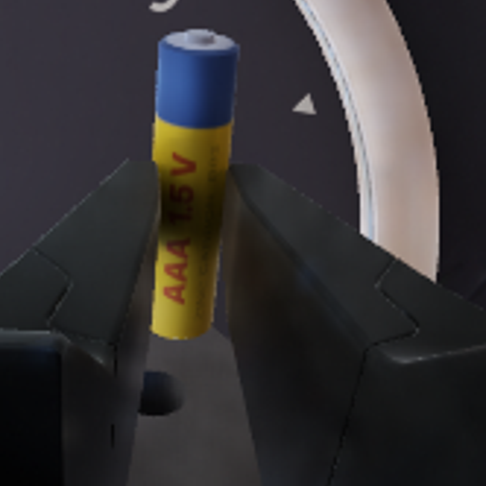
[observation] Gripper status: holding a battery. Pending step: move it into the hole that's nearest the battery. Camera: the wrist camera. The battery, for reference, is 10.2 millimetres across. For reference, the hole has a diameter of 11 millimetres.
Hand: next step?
Shift the battery 2.9 mm to the left and 3.4 mm nearer to the camera. Then guide it straight in.
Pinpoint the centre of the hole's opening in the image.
(152, 392)
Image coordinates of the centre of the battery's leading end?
(177, 322)
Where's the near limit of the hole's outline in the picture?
(149, 415)
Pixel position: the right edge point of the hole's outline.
(188, 395)
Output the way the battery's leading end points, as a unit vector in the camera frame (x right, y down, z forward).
[-0.04, 0.93, 0.37]
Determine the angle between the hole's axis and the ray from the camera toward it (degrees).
50 degrees
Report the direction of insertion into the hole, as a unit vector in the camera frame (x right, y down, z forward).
[-0.05, 0.93, 0.36]
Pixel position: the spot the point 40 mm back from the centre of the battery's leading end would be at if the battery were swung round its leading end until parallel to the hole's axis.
(200, 64)
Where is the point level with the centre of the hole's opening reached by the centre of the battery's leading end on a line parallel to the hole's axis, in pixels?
(172, 380)
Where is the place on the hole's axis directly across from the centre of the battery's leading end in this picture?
(156, 333)
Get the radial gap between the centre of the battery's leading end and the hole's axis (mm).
4.5 mm
